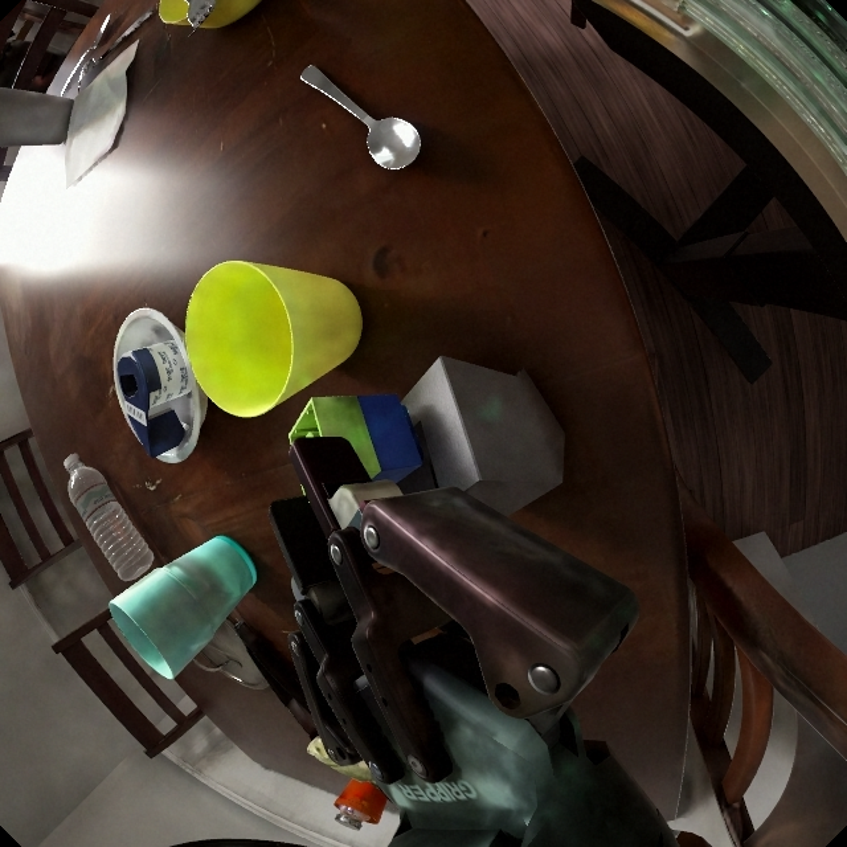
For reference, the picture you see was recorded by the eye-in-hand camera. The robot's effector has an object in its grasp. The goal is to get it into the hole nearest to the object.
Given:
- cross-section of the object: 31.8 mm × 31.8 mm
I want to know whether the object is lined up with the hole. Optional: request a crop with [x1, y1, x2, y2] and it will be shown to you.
[280, 340, 530, 590]
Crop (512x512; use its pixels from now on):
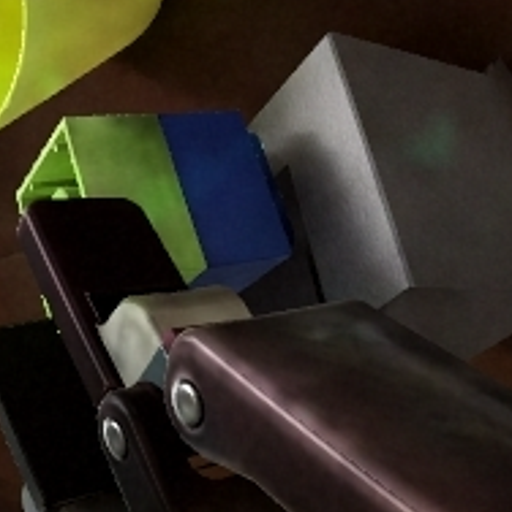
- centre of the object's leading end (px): (245, 211)
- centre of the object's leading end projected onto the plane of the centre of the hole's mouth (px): (264, 213)
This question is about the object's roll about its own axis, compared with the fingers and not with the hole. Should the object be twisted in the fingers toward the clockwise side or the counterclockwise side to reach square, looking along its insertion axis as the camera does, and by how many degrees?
the counterclockwise side, 19 degrees
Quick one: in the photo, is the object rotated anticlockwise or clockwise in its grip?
It's rotated clockwise in its grip.
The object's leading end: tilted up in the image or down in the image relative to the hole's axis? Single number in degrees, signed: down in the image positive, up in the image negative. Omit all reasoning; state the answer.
-11
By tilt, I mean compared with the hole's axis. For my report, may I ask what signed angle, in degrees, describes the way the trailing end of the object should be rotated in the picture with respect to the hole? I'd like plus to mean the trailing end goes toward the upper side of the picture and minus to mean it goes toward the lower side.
+11°
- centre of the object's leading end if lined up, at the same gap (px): (245, 268)
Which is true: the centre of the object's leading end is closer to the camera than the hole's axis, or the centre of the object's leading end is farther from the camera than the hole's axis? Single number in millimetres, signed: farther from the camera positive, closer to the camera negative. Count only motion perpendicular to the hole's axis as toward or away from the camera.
2.1
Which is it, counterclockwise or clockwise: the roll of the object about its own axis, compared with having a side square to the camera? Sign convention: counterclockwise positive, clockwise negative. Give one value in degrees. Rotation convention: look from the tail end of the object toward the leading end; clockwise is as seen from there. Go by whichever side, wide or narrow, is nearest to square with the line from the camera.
21
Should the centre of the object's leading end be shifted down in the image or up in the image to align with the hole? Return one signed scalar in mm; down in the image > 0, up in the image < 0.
11.9
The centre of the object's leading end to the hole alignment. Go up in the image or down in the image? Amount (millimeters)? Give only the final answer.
down, 11.9 mm
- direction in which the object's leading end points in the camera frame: [0.78, -0.07, 0.62]
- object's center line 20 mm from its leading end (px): (163, 221)
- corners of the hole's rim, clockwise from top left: (287, 163), (326, 306), (242, 369), (214, 239)
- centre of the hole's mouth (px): (264, 269)
